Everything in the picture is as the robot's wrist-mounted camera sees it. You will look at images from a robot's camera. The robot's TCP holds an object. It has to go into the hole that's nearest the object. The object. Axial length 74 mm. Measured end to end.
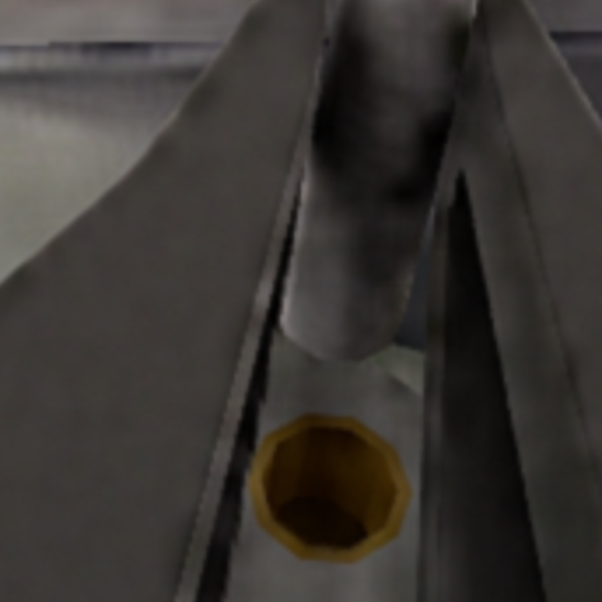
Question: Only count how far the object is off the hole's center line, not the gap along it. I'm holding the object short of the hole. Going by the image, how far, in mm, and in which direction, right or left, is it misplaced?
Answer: 3 mm, left
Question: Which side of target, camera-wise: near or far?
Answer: Far.
